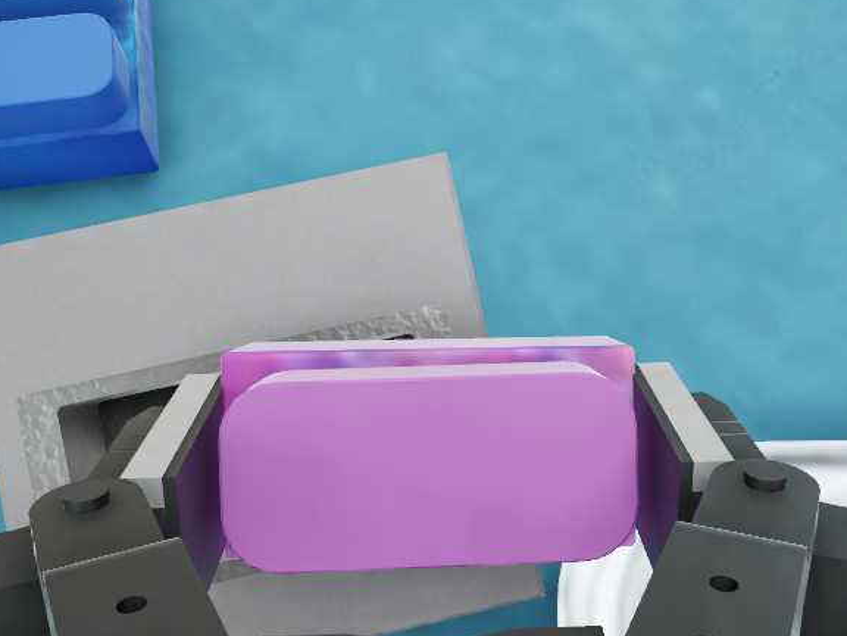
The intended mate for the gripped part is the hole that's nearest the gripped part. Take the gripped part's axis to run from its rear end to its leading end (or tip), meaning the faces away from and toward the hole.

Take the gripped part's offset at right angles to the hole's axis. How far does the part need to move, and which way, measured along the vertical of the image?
6 mm toward the bottom

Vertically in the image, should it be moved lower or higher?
Lower

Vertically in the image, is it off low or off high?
High

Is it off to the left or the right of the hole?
right

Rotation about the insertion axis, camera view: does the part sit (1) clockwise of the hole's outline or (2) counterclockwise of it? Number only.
1

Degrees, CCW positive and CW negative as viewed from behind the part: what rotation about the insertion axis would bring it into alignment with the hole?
11.5°

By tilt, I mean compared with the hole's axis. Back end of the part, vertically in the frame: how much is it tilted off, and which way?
5.5°, down

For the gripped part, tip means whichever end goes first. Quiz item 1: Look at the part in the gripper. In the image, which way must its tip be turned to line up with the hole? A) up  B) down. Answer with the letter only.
B

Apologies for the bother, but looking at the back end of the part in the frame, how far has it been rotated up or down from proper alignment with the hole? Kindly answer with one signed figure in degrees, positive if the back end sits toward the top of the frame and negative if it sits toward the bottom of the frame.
-5.5°
